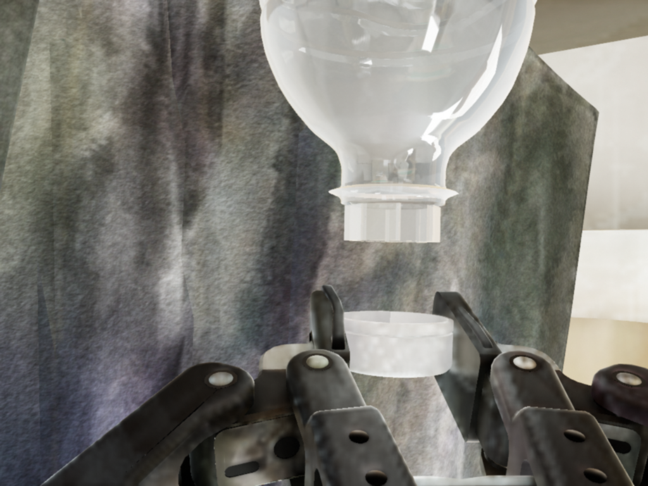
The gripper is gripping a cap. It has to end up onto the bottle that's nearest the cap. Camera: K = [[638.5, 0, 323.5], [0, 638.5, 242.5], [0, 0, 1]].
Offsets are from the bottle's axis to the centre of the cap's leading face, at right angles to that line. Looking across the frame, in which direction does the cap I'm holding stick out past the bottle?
To the right.
